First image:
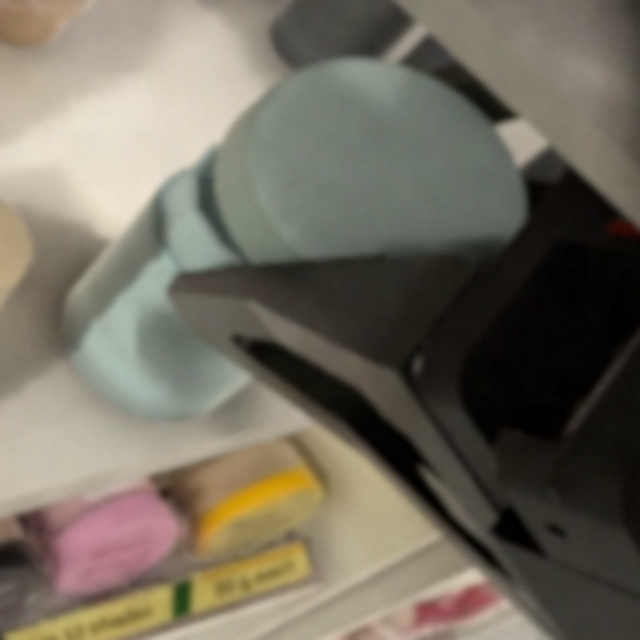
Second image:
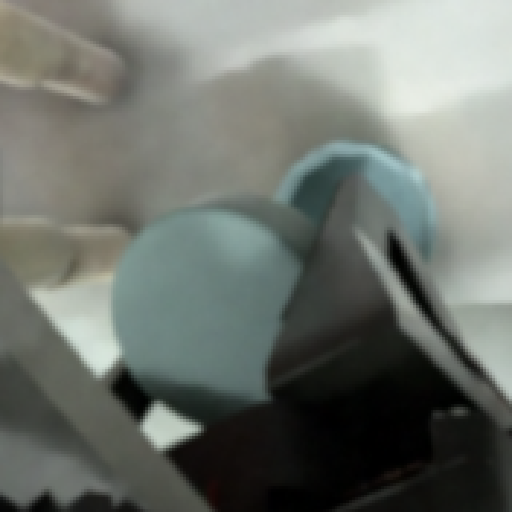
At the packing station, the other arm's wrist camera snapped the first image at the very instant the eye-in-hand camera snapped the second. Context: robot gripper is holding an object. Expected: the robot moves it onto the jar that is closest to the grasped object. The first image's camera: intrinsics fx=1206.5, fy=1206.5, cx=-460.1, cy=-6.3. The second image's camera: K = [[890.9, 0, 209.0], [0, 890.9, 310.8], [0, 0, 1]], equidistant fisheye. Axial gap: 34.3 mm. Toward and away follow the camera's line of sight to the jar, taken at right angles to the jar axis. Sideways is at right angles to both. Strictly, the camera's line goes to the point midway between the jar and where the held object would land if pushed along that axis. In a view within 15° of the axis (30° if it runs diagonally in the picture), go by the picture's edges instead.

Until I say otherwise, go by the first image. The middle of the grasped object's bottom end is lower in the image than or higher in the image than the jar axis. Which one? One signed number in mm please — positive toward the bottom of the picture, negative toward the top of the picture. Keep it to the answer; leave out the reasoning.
+5.6

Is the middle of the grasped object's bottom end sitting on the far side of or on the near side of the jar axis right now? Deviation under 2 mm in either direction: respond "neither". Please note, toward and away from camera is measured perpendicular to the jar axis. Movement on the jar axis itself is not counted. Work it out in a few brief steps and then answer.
Leading end at [339, 200], jar at [278, 211]
Gap along the axis ≈ 34.3 mm
Pushed straight on, it lands at [245, 286]
Its miss has a component of 79.3 px to the near side
Scale that way ≈ 3.82 px/mm
Offset = 79.3 / 3.82 = 20.8 mm
=> near side

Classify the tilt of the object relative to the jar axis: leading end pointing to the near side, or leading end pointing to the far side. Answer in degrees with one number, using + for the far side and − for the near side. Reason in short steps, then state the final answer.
If it were straight, the object would be seen about 45° from end-on
It's seen about 31° from end-on
Its back end leans 45 - 31 = 14° to the near side, so its leading end points to the far side
=> +14

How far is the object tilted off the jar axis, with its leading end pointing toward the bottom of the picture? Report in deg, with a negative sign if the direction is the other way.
-6
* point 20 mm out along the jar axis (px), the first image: [330, 161]
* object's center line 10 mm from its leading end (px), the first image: [368, 183]
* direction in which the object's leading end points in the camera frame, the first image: [0.11, 0.43, 0.90]
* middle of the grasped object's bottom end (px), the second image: [246, 299]
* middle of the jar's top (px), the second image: [348, 224]
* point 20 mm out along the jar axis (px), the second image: [340, 224]
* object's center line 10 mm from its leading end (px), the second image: [225, 315]
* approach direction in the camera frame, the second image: [0.24, -0.10, 0.96]
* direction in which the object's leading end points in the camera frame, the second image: [0.41, -0.30, 0.86]
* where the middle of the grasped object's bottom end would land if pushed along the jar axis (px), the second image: [276, 285]
